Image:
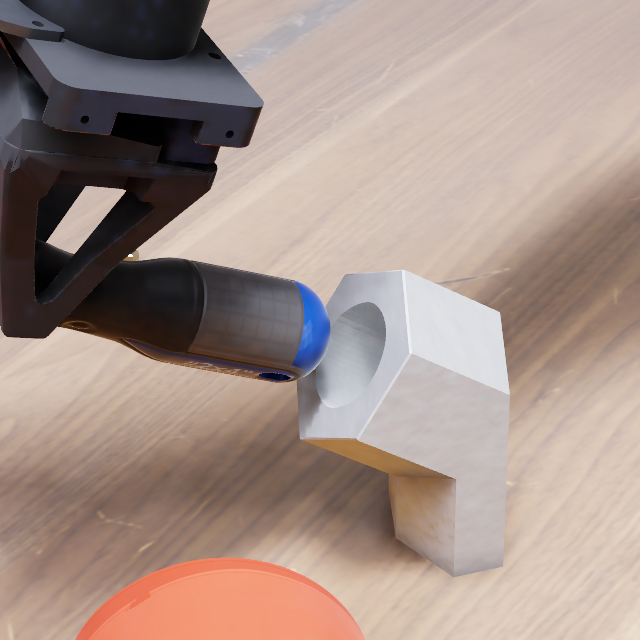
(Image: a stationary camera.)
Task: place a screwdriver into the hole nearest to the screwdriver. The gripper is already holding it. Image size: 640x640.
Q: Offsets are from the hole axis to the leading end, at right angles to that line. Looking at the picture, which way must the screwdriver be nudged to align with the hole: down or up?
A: Down
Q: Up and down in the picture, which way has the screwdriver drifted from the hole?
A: Up
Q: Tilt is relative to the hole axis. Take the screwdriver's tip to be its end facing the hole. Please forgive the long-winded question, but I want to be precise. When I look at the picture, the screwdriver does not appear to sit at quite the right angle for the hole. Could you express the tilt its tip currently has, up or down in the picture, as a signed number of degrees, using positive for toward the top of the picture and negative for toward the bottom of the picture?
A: +10°
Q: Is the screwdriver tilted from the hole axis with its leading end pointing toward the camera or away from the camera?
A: toward
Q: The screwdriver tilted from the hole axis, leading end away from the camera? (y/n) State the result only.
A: no
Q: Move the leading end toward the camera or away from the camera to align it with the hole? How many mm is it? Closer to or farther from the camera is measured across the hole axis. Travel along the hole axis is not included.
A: toward, 6 mm
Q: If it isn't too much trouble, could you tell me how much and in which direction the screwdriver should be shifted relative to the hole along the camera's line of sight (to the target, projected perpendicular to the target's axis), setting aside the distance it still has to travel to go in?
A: 6 mm toward the camera
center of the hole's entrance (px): x=350, y=354
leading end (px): x=321, y=338
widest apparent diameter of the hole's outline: 112 px
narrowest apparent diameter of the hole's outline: 59 px
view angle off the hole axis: 58 degrees
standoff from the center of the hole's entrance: 9 mm
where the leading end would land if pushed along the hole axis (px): x=342, y=347
